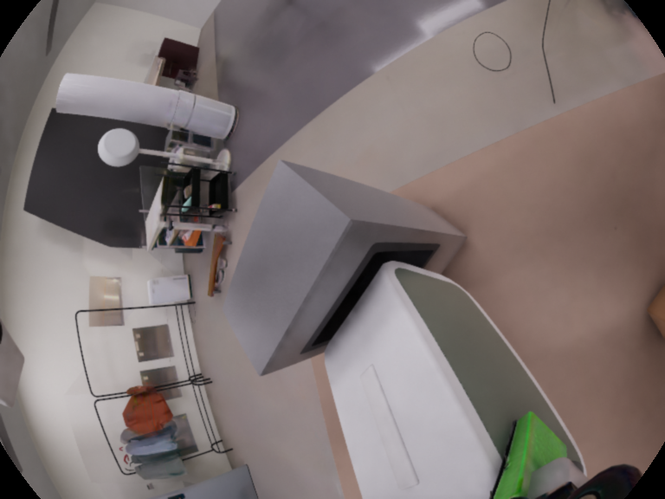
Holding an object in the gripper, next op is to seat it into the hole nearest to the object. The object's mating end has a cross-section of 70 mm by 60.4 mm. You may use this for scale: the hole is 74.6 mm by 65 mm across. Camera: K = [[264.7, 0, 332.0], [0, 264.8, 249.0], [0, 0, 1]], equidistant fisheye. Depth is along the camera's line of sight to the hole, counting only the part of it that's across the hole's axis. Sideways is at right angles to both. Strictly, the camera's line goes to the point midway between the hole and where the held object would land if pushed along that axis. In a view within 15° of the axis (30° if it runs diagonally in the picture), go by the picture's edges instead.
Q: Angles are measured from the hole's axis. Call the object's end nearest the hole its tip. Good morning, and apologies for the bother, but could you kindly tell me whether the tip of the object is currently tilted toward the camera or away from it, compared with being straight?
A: Away

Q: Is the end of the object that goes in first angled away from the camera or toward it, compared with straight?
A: away

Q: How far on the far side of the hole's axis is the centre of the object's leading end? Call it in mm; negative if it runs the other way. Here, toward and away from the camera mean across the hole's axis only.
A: +3

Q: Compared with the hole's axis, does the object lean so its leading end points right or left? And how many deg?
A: Right, 13°

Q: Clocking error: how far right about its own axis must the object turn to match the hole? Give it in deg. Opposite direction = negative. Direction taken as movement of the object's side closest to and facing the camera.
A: +1
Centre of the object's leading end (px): (392, 307)
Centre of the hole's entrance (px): (379, 295)
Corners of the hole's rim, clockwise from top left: (375, 251), (434, 249), (382, 318), (310, 347)
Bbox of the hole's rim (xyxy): [310, 249, 434, 347]
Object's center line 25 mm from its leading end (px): (409, 340)
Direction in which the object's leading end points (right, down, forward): [-0.22, -0.55, 0.81]
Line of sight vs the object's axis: 53°
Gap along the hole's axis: 10 mm
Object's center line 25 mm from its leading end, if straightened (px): (422, 338)
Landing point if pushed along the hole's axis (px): (380, 295)
